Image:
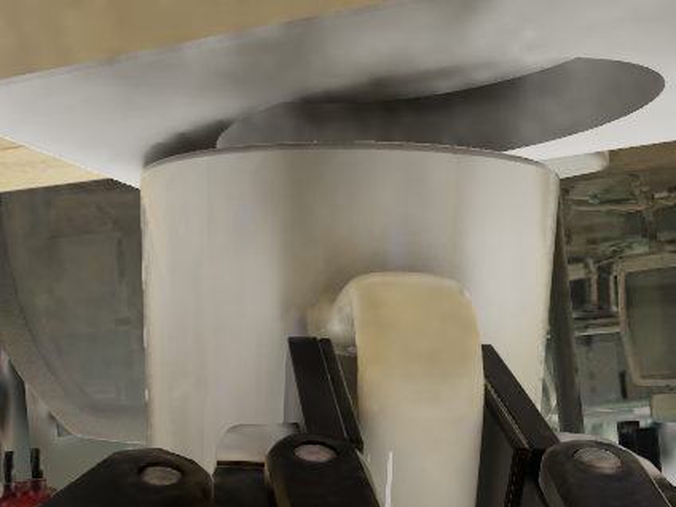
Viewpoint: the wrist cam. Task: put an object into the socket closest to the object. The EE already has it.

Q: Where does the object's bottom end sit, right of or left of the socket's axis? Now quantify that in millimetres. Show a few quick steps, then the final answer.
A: Leading end at [343, 177], socket at [429, 125]
Gap along the axis ≈ 7.2 mm
Pushed straight in, it lands at [340, 143]
Its miss has a component of 90.8 px left
Scale that way ≈ 5.07 px/mm
Offset = 90.8 / 5.07 = 17.9 mm
=> left, 17.9 mm
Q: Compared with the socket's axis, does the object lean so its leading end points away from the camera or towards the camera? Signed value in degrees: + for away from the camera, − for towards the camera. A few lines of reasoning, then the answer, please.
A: If it were straight, the object would be seen about 80° from end-on
It's seen about 81° from end-on
Its back end leans 81 - 80 = 1° away from the camera, so its leading end points towards the camera
=> -1
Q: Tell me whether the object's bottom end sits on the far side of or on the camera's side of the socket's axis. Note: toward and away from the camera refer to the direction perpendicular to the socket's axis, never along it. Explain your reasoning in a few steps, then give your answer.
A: Leading end at [343, 177], socket at [429, 125]
Gap along the axis ≈ 7.2 mm
Pushed straight in, it lands at [340, 143]
Its miss has a component of 5.8 px away from the camera
Scale that way ≈ 1.03 px/mm
Offset = 5.8 / 1.03 = 5.6 mm
=> far side
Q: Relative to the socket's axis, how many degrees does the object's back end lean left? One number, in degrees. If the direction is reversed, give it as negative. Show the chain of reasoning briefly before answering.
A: Leading end at [343, 177]
30 mm back along its center line: [339, 322]
If it were straight, that would be at [357, 322]
The difference has a component of 17.8 px left
At about 4.93 px/mm, that's 17.8 / 4.93 = 3.6 mm
Its back end leans asin(3.6 / 30) = 7° that way, so its leading end points right
=> 7
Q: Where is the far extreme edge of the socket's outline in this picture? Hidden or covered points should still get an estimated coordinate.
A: [425, 164]
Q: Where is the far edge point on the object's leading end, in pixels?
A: [353, 204]
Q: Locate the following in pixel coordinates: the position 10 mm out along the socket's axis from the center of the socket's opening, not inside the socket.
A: [434, 175]
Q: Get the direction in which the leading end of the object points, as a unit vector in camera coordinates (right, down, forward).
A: [0.03, -1.00, 0.01]
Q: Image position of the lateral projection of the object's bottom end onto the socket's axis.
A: [433, 161]
